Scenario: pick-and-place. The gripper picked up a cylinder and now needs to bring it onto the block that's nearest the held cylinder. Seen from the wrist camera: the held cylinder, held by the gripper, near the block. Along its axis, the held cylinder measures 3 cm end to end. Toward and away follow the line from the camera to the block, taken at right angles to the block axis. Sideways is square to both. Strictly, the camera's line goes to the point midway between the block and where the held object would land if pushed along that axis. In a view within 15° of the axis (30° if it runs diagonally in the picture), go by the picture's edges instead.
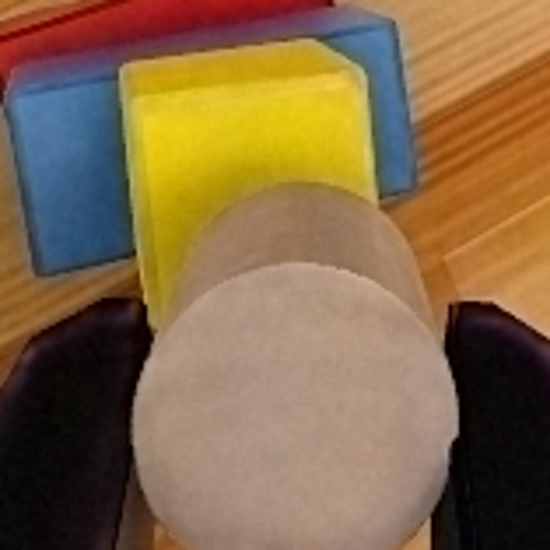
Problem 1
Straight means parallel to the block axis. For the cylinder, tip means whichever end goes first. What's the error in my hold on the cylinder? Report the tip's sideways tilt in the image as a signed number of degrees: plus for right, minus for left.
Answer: 10°
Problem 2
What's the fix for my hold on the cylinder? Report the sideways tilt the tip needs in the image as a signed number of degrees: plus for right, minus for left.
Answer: -10°
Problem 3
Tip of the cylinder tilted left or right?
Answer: Right
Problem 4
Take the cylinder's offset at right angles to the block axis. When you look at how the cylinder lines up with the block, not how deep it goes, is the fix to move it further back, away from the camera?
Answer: No
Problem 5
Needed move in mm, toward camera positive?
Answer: 9 mm
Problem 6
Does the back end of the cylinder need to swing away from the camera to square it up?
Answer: Yes
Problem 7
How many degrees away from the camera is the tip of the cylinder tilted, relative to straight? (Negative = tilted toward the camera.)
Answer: 8°
